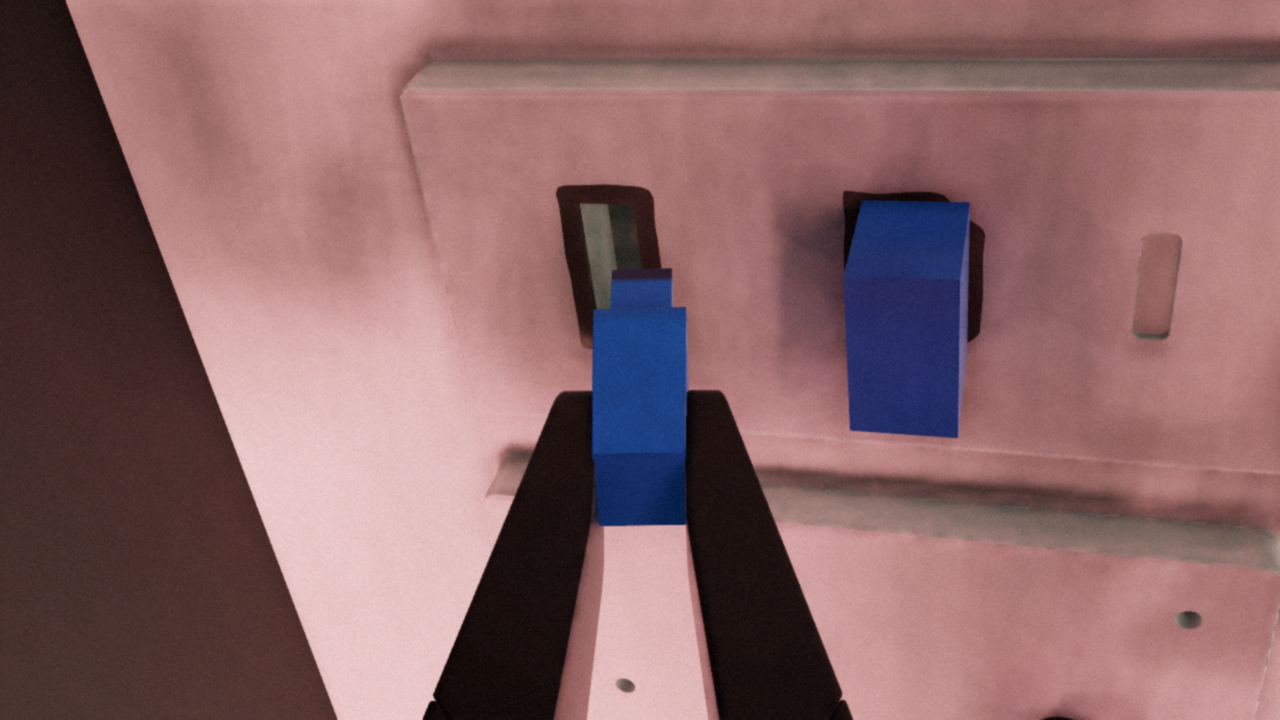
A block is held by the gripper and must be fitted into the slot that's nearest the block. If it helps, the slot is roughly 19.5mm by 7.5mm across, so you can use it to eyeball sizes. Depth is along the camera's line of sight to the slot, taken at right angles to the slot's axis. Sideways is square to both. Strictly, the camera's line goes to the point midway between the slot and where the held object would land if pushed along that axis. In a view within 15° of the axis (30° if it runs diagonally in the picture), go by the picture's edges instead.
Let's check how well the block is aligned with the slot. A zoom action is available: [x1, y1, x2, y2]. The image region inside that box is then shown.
[340, 30, 900, 590]
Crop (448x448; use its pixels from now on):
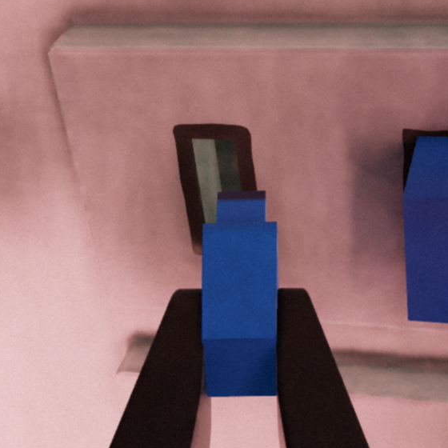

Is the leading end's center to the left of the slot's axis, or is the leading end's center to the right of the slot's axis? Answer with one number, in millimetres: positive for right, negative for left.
6.8

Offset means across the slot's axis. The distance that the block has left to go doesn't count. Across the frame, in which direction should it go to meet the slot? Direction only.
left

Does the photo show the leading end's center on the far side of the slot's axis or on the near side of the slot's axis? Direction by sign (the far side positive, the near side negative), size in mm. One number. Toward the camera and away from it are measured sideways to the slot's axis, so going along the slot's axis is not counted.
-5.9

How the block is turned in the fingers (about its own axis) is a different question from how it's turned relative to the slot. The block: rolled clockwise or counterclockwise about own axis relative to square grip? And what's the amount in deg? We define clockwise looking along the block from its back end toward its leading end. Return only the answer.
Counterclockwise, 1°

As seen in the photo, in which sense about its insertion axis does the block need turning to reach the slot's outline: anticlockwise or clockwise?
anticlockwise

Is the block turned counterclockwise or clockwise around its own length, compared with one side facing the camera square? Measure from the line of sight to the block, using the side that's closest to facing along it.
Counterclockwise

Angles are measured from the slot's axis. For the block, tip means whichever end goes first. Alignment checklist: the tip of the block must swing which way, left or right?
right

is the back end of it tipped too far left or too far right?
right

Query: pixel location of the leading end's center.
(244, 245)

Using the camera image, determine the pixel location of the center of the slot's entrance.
(220, 192)

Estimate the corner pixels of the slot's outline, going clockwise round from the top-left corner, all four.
(188, 138), (235, 139), (249, 244), (205, 242)

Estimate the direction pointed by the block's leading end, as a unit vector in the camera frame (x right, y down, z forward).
[0.02, -0.60, 0.80]

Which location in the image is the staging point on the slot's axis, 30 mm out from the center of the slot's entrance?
(158, 308)

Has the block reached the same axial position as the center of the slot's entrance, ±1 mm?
No

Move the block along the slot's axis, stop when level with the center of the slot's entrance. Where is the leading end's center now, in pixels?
(272, 184)

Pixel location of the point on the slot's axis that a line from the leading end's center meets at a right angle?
(188, 252)
